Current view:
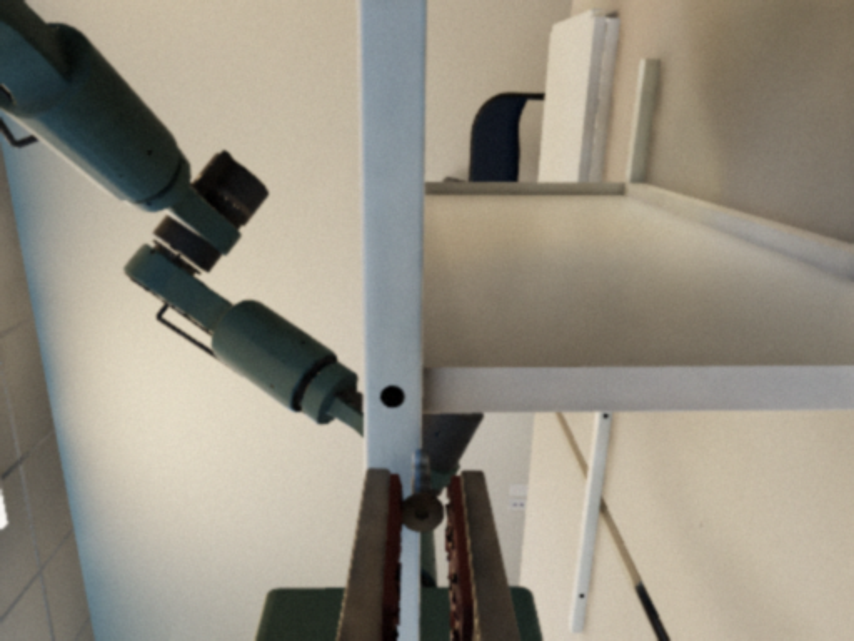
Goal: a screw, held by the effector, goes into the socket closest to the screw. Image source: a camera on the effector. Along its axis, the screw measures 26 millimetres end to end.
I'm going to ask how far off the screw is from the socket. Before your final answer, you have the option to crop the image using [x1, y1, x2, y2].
[330, 320, 550, 540]
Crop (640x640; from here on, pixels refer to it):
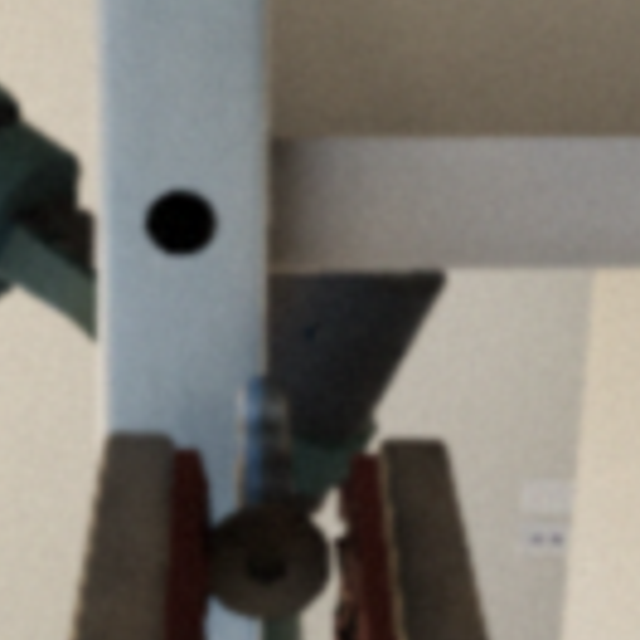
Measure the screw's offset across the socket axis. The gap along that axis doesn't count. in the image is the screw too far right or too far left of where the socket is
too far right
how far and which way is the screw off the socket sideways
7.4 mm right
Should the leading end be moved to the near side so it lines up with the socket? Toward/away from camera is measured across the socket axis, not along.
Yes
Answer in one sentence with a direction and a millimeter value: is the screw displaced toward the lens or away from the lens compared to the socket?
It is displaced 16.0 mm away from the lens.
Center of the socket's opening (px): (181, 222)
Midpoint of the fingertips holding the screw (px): (273, 534)
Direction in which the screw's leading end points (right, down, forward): [-0.02, -0.32, 0.95]
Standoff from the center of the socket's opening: 1.9 mm
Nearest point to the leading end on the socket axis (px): (180, 231)
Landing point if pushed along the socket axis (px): (263, 384)
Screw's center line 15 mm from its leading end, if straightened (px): (267, 484)
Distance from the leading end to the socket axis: 17.7 mm
